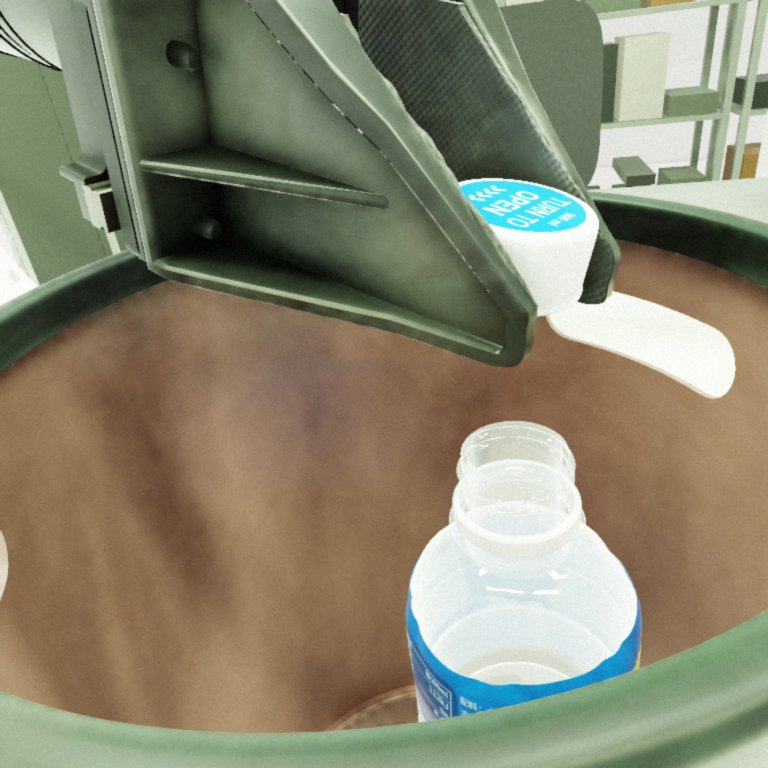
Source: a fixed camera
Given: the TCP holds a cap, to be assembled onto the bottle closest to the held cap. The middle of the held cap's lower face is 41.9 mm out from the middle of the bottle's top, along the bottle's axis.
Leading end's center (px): (502, 276)
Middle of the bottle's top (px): (514, 449)
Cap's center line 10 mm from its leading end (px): (512, 229)
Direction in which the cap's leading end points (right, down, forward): [-0.07, 0.79, 0.61]
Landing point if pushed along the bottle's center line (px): (505, 446)
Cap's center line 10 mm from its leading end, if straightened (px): (501, 226)
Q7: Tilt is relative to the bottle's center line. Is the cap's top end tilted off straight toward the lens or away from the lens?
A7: Toward the lens, 6 degrees.
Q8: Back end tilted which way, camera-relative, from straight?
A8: Toward the camera.
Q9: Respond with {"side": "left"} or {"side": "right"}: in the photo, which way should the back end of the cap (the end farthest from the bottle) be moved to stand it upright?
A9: {"side": "left"}
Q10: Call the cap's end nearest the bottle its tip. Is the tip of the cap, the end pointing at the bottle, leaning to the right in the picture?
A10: No
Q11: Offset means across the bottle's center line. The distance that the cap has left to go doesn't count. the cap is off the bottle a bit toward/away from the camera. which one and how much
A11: away, 1.1 mm
